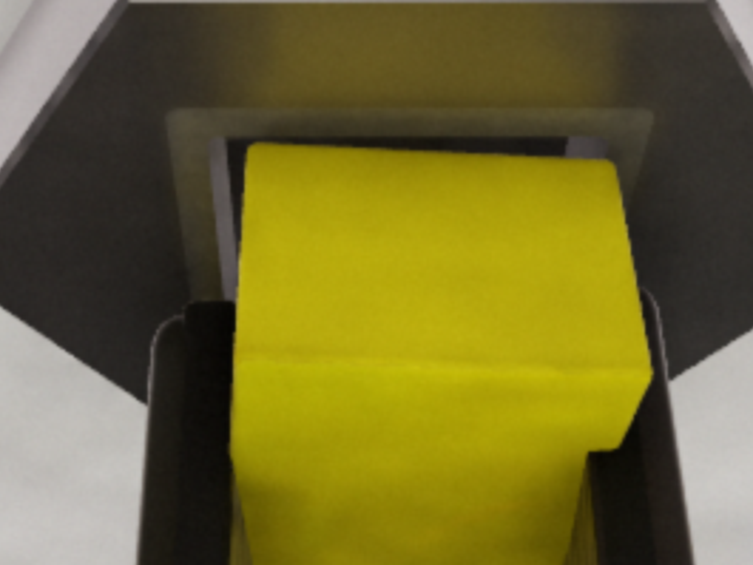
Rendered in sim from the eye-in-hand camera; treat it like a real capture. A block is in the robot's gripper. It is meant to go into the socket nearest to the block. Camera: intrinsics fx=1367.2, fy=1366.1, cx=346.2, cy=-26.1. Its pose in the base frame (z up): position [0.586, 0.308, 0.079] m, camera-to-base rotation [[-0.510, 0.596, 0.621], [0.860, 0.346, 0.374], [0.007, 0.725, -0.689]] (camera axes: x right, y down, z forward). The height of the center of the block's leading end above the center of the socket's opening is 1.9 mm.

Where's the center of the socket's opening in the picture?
[399, 267]

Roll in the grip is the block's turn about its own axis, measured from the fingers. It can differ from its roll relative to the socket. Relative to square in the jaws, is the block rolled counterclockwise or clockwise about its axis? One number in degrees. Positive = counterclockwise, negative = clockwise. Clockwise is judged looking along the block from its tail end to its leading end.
-7

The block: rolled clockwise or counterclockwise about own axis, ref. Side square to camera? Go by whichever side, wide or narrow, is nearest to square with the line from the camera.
Clockwise

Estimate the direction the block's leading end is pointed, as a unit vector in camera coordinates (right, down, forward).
[0.00, -0.70, 0.71]

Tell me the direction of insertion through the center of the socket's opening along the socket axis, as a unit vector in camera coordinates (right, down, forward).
[-0.01, -0.72, 0.69]

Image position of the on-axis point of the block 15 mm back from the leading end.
[414, 456]

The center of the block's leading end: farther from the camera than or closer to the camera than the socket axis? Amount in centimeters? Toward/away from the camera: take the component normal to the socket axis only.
Closer, 0.21 cm

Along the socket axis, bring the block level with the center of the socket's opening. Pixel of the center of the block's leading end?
[406, 252]

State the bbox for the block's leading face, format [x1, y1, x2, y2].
[235, 137, 616, 383]

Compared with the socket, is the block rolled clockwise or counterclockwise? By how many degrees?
Clockwise, 4°

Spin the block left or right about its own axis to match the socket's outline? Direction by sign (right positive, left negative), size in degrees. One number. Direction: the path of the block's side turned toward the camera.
-4

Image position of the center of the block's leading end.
[407, 274]

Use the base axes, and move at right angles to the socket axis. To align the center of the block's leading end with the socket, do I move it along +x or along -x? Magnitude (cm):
+x, 0.21 cm

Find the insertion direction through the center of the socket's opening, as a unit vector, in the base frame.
[0.00, 0.00, -1.00]

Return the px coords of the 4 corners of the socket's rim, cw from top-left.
[206, 137], [610, 137], [552, 370], [232, 371]

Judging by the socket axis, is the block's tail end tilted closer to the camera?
Yes

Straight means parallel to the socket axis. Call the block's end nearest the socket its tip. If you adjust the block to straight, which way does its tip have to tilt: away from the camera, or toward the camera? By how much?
Toward the camera, 2 degrees

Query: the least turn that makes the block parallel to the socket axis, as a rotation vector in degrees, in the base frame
[-1, 2, 0]

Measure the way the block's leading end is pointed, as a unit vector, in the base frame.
[0.03, 0.02, -1.00]
